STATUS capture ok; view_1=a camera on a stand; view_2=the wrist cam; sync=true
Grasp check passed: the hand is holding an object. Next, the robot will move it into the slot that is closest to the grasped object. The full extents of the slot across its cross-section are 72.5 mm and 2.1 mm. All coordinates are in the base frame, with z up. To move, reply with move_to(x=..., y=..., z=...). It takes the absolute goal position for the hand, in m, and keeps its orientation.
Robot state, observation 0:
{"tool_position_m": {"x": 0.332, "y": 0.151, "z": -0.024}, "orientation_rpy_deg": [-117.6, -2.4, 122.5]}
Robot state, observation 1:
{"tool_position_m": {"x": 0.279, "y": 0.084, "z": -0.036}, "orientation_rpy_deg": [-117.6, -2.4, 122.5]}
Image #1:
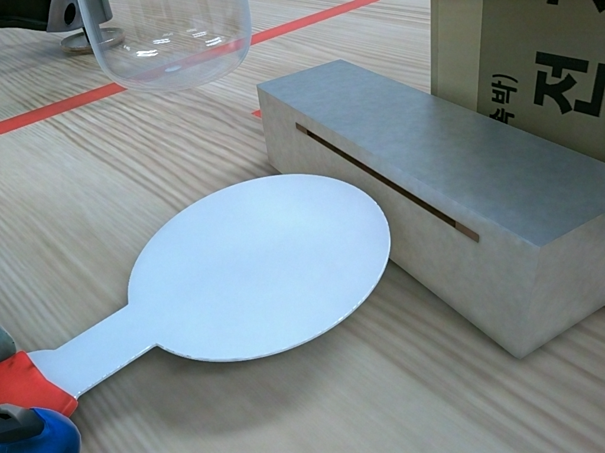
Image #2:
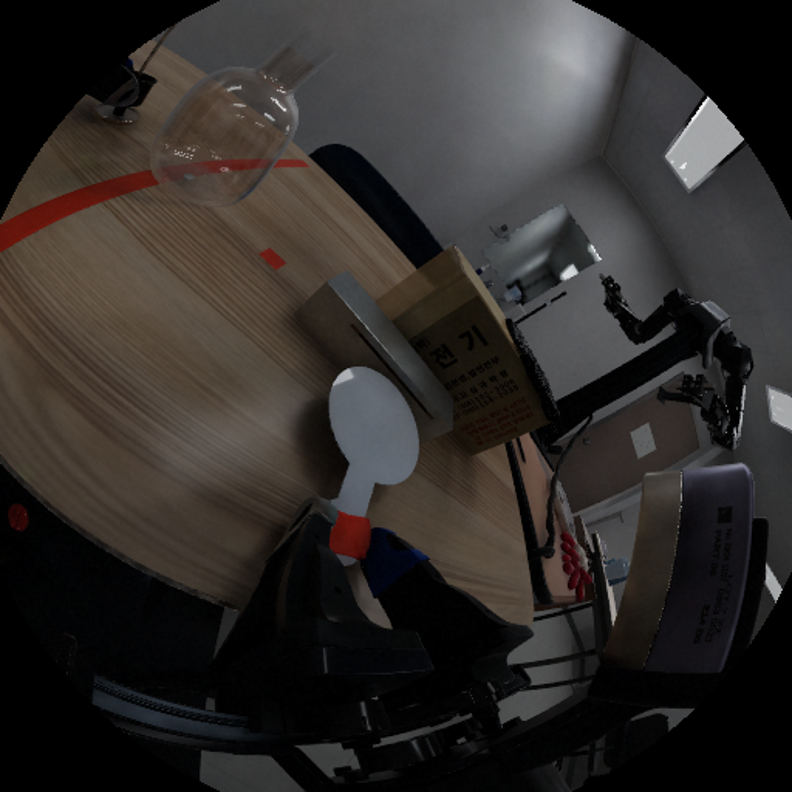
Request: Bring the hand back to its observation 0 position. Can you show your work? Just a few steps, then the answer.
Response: Now at {"x": 0.279, "y": 0.084, "z": -0.036}
Move by {"x": 0.053, "y": 0.067, "z": 0.012}
x: 0.279 + 0.053 = 0.332
y: 0.084 + 0.067 = 0.151
z: -0.036 + 0.012 = -0.024
So: move_to(x=0.332, y=0.151, z=-0.024)

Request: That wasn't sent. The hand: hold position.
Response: move_to(x=0.279, y=0.084, z=-0.036)
